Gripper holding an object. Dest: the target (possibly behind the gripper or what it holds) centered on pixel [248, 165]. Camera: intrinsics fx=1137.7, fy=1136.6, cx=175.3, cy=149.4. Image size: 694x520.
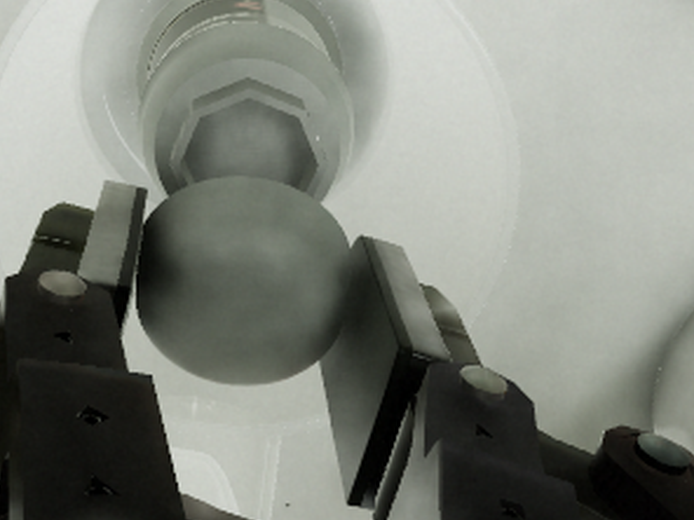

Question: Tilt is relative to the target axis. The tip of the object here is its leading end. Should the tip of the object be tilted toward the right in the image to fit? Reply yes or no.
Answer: no

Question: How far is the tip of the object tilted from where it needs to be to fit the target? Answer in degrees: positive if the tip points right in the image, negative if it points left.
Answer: +6°

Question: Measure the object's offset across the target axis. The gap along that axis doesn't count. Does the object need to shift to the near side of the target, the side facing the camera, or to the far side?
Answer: near

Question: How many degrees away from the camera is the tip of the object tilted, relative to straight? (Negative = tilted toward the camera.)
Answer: -18°

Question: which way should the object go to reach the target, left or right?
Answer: right
